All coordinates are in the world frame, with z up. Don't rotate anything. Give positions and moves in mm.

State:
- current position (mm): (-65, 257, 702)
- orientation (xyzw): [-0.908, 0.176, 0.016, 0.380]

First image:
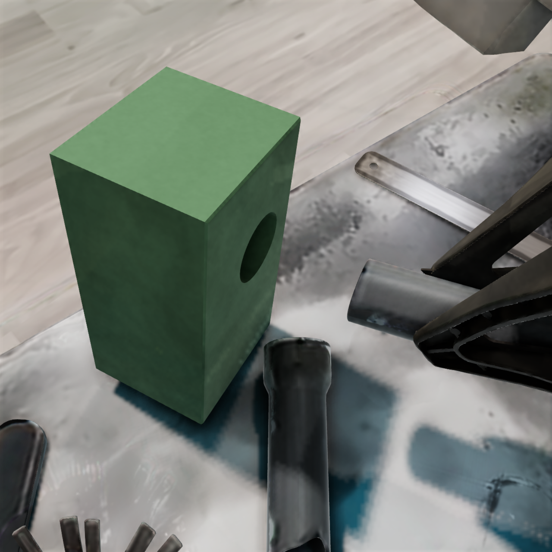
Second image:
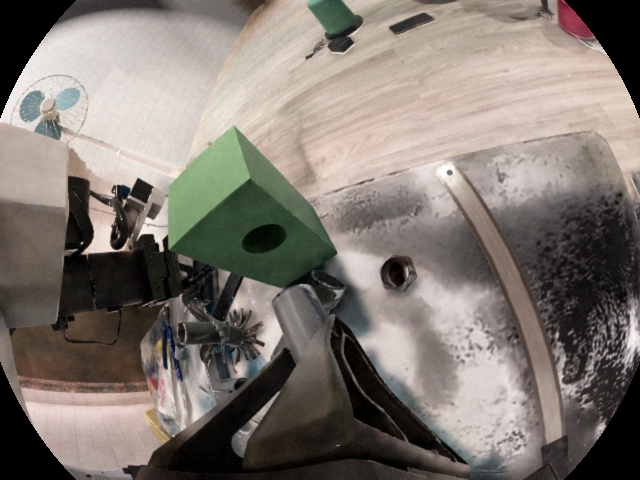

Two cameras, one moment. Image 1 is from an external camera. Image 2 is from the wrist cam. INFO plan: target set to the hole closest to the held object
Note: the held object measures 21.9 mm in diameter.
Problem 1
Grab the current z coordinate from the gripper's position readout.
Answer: 702 mm
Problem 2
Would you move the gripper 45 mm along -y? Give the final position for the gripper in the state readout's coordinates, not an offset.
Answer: (-65, 212, 702)
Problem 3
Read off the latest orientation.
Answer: [-0.908, 0.176, 0.016, 0.380]
